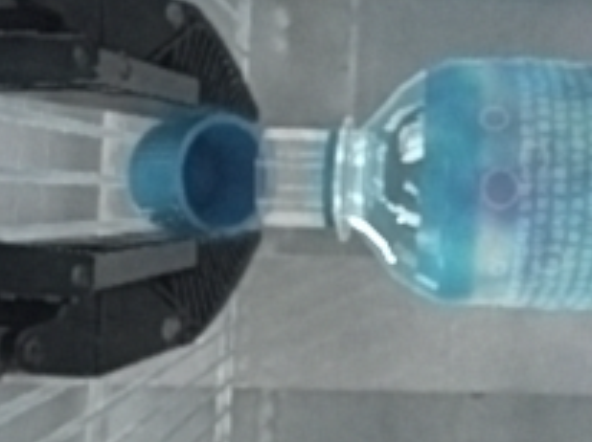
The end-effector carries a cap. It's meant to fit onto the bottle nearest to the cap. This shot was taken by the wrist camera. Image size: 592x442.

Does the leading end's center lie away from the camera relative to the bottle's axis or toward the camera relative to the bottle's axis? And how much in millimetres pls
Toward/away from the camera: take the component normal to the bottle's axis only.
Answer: Can't tell exactly from this view: probably between 6 mm toward and 8 mm away. A closer look or another angle would help.
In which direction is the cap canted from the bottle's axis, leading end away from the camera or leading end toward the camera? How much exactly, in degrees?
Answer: Toward, 32°
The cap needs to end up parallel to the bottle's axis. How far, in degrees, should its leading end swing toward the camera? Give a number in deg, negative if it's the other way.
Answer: -32
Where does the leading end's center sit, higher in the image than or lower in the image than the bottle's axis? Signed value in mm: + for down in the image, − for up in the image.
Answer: 0
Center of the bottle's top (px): (267, 176)
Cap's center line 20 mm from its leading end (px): (176, 175)
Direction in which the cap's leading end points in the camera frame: [0.87, 0.00, -0.50]
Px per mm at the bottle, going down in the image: 3.8
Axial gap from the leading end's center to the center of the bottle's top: 10 mm
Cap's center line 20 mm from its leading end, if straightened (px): (148, 172)
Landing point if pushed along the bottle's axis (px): (264, 176)
